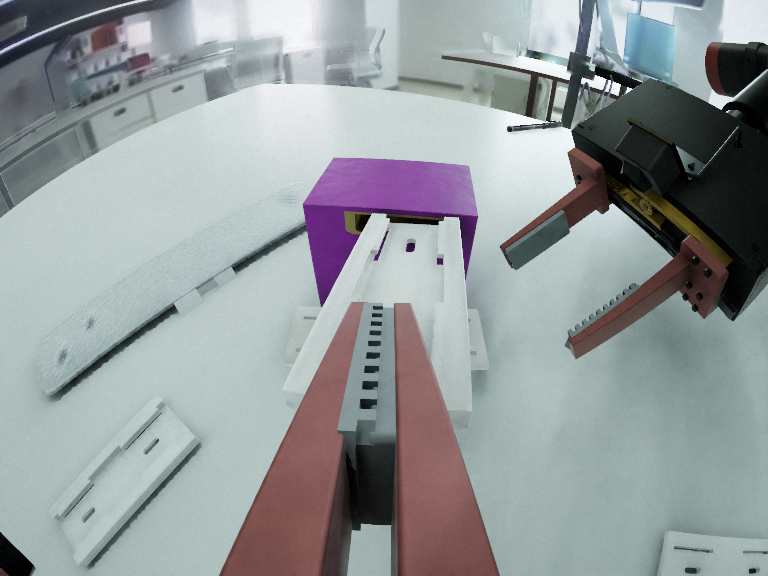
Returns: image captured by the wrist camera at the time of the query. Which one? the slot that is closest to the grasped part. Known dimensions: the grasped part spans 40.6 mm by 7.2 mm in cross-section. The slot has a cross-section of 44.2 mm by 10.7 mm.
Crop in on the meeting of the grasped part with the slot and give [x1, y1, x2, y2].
[280, 160, 500, 380]
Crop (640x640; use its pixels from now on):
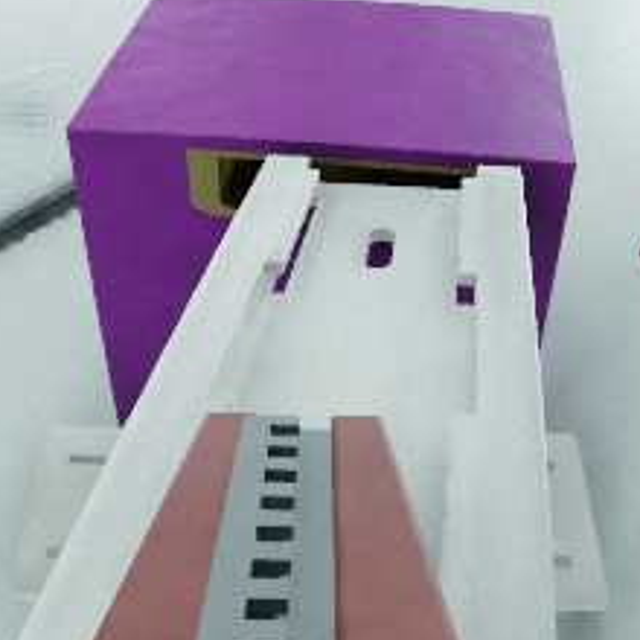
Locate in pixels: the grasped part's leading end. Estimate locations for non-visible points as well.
[392, 178]
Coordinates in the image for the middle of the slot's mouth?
[349, 193]
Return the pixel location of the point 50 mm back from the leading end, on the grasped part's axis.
[359, 335]
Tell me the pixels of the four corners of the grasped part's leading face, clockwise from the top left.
[267, 154], [520, 167], [517, 204], [269, 191]
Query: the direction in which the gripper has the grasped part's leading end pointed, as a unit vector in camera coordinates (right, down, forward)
[0.16, -0.53, 0.83]
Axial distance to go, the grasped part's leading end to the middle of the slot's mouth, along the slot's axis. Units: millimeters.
3.1 mm
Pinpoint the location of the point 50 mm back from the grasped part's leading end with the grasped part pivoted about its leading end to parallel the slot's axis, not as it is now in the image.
[365, 399]
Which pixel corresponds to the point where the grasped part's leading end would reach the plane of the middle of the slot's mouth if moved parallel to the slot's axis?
[394, 168]
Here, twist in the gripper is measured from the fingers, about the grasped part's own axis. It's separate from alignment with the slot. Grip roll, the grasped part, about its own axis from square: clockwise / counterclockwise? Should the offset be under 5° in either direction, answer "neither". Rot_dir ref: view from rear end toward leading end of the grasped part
neither
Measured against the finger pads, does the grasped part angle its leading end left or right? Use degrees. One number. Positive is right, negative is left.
8
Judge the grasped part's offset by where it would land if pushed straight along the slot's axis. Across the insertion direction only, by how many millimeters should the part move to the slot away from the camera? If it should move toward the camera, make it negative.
+6.2 mm
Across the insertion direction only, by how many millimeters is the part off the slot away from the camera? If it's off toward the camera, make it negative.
-6.2 mm
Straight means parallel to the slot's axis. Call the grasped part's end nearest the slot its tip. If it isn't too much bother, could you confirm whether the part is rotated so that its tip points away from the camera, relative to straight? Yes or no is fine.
Yes
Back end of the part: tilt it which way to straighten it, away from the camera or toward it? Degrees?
Away from the camera, 11°
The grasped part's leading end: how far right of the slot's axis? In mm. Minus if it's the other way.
6.7
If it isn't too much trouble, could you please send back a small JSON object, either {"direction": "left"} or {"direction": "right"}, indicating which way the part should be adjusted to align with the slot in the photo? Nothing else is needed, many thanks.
{"direction": "left"}
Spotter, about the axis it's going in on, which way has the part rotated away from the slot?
Counterclockwise
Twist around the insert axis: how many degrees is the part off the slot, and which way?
3°, counterclockwise
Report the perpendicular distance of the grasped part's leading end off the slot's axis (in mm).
9.1 mm
